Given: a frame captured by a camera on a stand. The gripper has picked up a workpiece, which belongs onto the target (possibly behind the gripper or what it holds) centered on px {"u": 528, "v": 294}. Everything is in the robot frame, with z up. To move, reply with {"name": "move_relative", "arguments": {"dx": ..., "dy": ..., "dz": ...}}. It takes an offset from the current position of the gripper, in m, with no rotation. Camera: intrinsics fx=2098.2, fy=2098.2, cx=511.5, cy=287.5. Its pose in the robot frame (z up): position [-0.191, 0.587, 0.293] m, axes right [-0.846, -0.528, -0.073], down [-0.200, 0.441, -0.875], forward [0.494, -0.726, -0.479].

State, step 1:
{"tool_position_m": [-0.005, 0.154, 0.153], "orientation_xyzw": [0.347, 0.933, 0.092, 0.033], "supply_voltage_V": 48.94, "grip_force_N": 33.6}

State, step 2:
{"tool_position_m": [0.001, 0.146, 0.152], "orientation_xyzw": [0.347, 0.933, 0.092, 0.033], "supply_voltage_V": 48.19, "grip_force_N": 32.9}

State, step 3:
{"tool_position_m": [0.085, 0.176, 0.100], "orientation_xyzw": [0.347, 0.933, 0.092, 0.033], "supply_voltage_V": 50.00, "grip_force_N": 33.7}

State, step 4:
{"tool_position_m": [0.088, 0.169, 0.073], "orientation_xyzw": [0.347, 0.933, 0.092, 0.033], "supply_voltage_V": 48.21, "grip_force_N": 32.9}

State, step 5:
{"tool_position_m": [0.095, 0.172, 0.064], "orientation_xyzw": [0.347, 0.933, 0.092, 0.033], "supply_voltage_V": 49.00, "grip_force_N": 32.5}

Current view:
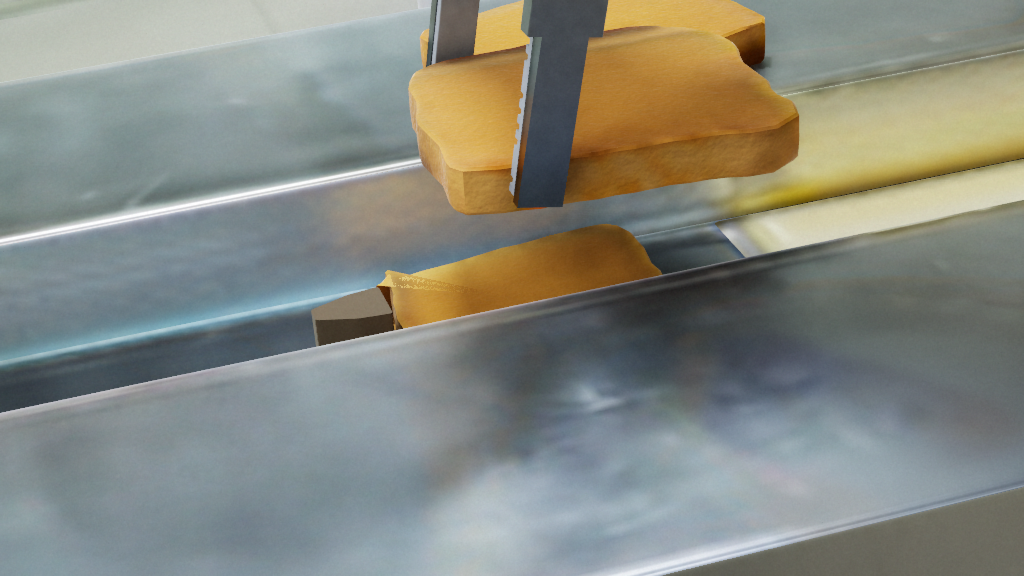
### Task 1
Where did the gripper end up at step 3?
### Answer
[0.085, 0.176, 0.100]

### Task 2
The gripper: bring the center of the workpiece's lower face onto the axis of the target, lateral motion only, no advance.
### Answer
{"name": "move_relative", "arguments": {"dx": 0.011, "dy": 0.019, "dz": 0.000}}
